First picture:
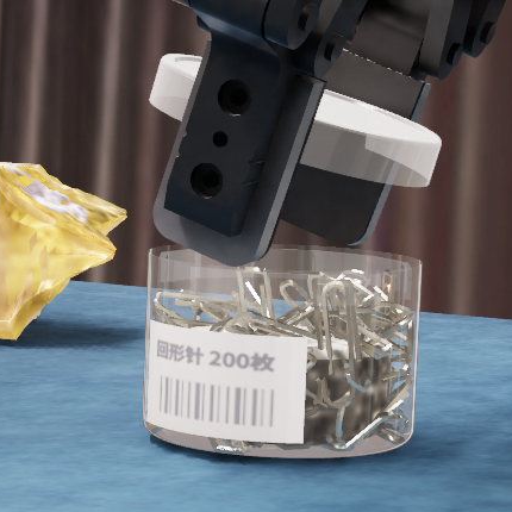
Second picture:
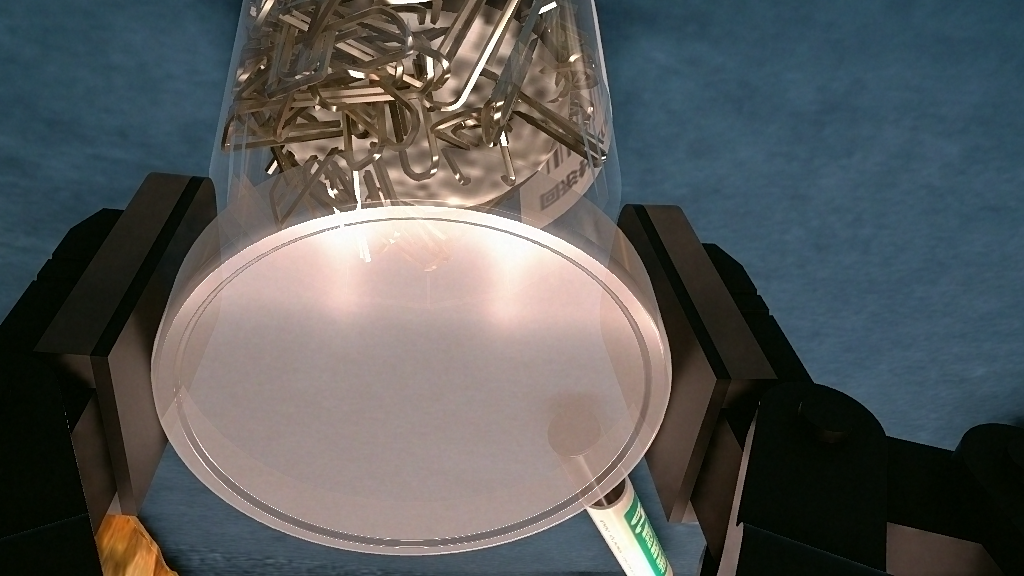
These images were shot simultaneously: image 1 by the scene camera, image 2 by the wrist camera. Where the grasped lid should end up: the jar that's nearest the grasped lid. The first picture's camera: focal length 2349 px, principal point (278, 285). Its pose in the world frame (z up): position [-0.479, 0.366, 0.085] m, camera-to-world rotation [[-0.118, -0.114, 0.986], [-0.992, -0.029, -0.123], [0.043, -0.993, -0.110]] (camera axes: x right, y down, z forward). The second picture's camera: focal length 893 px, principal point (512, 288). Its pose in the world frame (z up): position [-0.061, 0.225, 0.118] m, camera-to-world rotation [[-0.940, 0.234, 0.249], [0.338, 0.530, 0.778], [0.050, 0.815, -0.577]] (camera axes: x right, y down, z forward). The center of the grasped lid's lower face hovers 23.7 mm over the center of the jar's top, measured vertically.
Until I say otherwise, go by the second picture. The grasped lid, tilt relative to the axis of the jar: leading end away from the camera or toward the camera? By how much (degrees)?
Away, 15°

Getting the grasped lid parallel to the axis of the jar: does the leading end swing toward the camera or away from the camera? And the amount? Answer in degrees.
Toward, 15°

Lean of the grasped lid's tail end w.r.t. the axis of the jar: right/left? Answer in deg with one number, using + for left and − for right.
0

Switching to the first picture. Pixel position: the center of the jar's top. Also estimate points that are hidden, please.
(285, 260)

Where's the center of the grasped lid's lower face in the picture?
(289, 140)

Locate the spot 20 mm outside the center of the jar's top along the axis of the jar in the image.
(289, 159)

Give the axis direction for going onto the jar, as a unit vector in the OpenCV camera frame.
[-0.04, 0.99, 0.11]

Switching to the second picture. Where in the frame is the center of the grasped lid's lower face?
(419, 354)

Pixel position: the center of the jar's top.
(420, 202)

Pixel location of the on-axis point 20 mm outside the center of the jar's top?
(418, 327)

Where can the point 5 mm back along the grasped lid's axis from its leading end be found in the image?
(418, 384)

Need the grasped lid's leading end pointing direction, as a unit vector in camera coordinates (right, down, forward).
[-0.07, -0.64, 0.77]

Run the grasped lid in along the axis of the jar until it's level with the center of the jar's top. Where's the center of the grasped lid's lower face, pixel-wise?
(421, 203)

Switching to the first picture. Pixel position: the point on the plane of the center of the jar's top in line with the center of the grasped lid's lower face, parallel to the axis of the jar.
(284, 260)

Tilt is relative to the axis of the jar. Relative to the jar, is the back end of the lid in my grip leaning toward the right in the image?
Yes

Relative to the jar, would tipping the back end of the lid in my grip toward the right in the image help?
No
